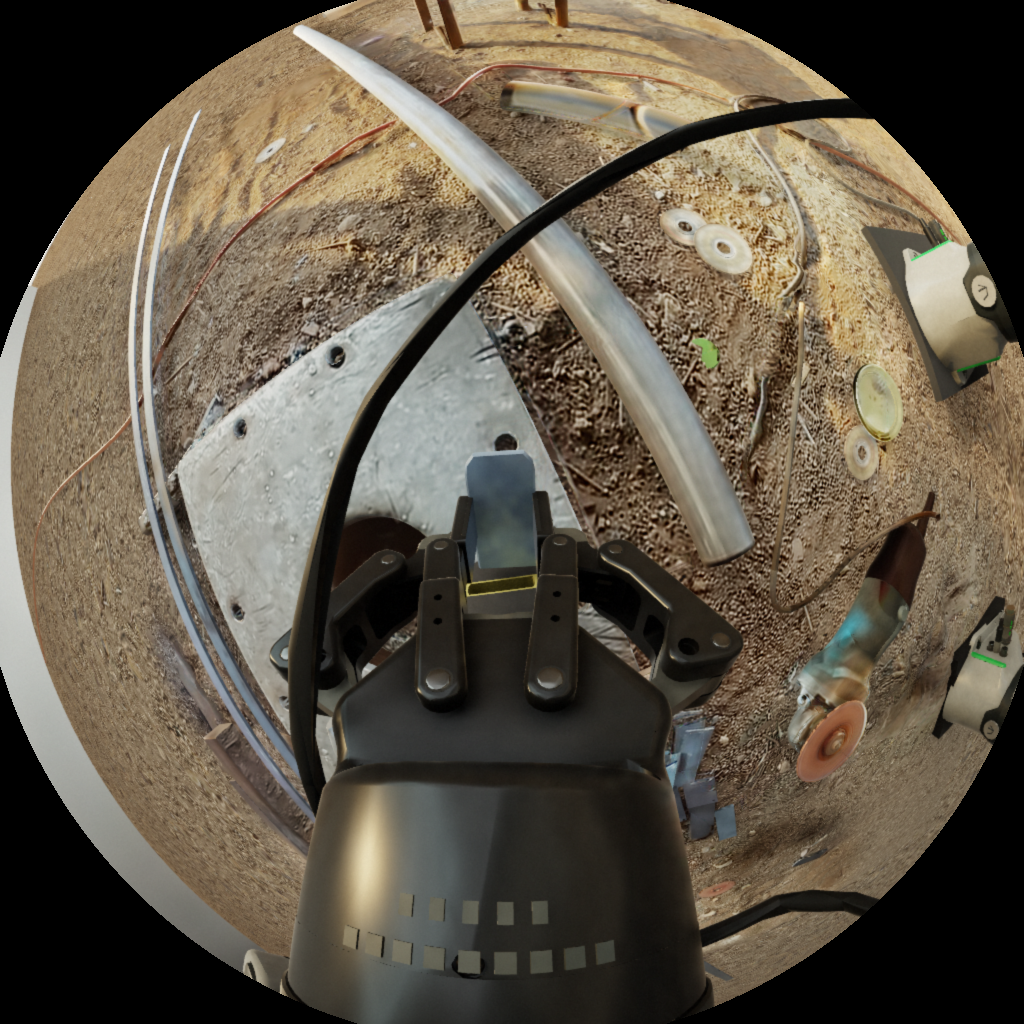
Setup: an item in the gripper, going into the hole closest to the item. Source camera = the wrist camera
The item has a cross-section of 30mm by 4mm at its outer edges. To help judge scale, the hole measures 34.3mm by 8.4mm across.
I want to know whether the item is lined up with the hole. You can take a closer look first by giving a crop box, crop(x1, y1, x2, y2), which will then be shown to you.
crop(420, 410, 630, 620)
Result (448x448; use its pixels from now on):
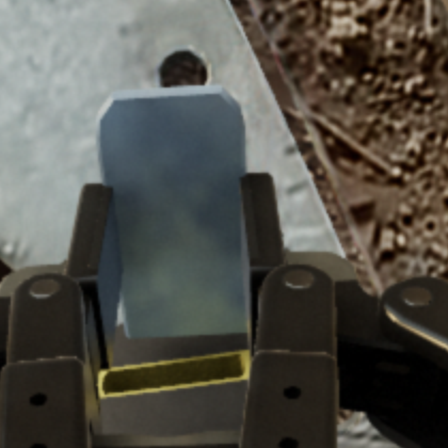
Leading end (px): [187, 330]
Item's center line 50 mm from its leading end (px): [171, 149]
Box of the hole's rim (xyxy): [100, 353, 245, 394]
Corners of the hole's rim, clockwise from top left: [103, 371], [243, 353], [245, 376], [100, 394]
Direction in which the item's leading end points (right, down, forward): [0.06, 0.82, 0.58]
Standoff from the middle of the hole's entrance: 5.7 mm
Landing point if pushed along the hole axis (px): [191, 347]
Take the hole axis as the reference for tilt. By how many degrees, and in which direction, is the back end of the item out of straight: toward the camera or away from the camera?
6°, toward the camera
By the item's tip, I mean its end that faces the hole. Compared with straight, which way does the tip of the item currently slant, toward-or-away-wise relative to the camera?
Away from the camera
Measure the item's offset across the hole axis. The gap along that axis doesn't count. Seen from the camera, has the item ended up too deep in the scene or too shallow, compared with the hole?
Too deep
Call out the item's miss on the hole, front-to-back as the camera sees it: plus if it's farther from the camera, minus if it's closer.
+8.1 mm
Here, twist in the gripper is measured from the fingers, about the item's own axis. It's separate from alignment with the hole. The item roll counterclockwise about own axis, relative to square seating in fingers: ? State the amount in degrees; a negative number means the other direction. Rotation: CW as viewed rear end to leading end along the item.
0
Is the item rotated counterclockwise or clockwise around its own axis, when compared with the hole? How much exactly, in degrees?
0 degrees
